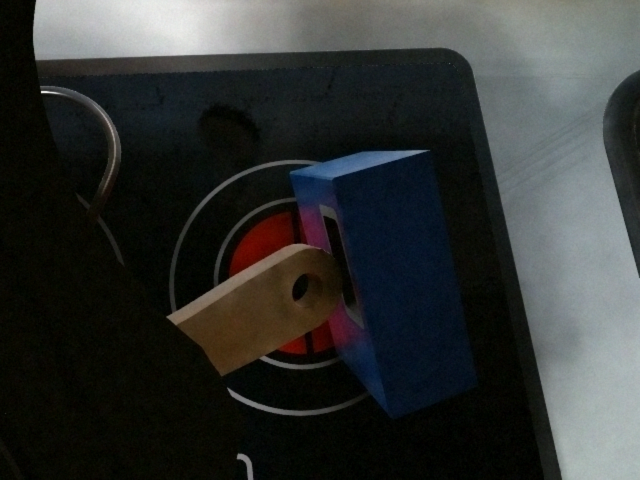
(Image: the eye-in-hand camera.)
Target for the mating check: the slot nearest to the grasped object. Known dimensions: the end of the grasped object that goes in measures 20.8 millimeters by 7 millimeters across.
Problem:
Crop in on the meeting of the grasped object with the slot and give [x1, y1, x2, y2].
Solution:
[160, 170, 450, 460]
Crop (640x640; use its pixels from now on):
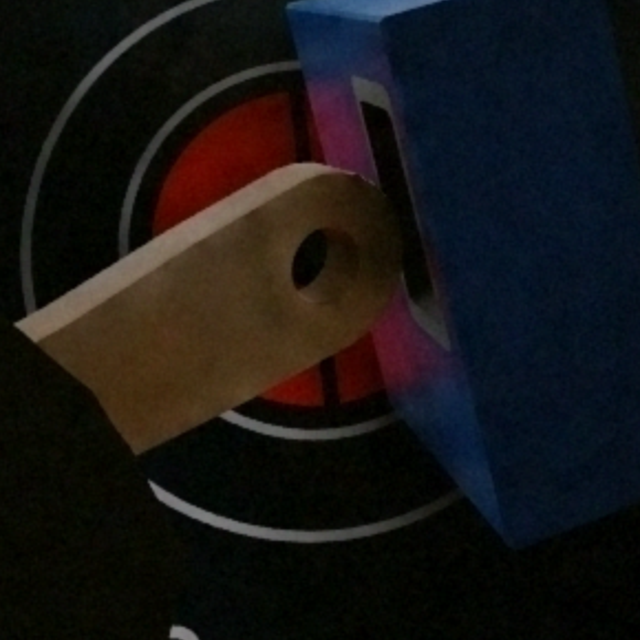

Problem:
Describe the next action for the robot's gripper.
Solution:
Swing the grasped object's tail end 9° toward the top of the picture and 16° away from the viewer, pivoting on its leading end. Turn it 6° anticlockwise, as seen from its tail end. Move the grasped object 2.6 mm away from the viewer. Then guide it straight in.

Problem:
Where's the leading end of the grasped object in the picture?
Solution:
[384, 218]

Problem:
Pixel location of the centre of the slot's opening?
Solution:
[399, 211]

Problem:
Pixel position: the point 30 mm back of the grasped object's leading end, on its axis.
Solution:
[160, 341]

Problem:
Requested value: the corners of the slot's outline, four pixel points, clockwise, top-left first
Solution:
[358, 99], [388, 111], [442, 328], [409, 299]

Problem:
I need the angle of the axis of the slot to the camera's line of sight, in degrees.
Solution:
76°

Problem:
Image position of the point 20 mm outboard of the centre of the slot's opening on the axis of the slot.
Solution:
[238, 263]

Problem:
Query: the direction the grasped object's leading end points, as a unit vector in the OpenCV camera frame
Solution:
[0.78, -0.40, 0.48]

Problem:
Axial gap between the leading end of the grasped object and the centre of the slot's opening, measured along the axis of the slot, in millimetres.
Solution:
2.7 mm

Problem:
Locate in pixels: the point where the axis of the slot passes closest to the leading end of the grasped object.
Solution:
[378, 217]

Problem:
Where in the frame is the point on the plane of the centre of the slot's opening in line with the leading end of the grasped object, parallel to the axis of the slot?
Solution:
[405, 211]
